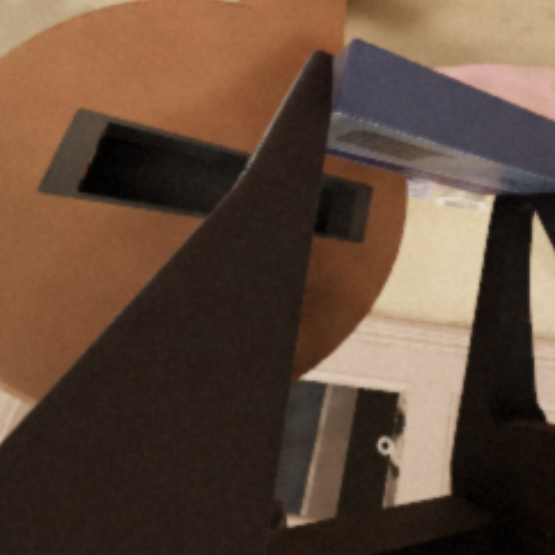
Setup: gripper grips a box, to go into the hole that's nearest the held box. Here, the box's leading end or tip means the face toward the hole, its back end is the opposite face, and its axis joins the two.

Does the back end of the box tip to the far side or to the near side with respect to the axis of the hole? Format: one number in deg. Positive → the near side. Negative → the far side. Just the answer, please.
12
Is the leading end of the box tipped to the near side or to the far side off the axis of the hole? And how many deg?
Far side, 12°
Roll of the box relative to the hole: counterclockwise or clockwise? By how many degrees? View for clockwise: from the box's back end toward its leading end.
Clockwise, 1°
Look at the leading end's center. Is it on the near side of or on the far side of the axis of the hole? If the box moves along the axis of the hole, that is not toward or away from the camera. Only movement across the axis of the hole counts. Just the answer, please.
Far side
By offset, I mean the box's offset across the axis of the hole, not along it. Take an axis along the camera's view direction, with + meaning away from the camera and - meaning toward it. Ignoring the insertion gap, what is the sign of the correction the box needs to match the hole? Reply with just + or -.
-
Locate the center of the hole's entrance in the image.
(248, 188)
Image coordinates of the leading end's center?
(401, 149)
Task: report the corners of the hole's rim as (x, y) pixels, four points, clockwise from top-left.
(107, 121), (358, 186), (348, 236), (75, 191)
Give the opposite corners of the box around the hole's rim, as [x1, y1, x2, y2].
[75, 121, 358, 236]
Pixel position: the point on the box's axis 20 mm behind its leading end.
(439, 135)
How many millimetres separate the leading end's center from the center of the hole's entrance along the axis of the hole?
18.8 mm
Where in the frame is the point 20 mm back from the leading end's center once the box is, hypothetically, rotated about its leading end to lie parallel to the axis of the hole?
(455, 135)
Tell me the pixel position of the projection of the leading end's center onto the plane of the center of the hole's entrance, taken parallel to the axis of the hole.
(362, 159)
